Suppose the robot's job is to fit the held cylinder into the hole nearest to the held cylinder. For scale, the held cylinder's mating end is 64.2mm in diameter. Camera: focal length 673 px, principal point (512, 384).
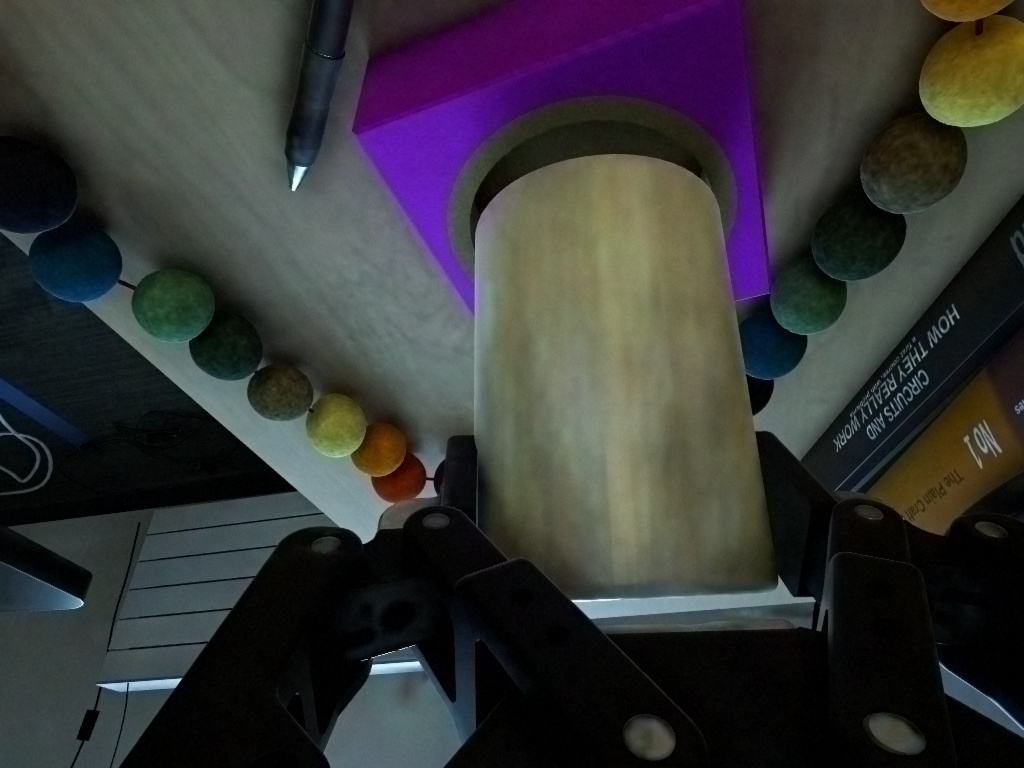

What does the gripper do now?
Swing the held cylinder's back end 16 degrees toward the camera, pivoting on its leading end. Shift the held cylinder 7 mm away from the camera. Then slide it straight in.

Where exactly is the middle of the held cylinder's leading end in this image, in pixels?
(594, 228)

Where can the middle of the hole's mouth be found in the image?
(590, 228)

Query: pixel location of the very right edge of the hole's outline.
(714, 212)

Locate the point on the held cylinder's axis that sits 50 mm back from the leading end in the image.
(610, 408)

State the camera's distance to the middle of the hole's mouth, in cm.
19.6 cm

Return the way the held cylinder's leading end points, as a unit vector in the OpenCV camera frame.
[-0.03, -0.94, 0.34]

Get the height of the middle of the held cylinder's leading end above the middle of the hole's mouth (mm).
9 mm

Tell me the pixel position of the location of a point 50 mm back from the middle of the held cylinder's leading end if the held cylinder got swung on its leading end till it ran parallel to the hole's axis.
(611, 381)

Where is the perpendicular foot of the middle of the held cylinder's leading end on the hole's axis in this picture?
(592, 249)

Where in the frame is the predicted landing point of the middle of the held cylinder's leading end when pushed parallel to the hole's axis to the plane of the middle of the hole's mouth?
(592, 207)

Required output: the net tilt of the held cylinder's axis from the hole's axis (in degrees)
16 degrees
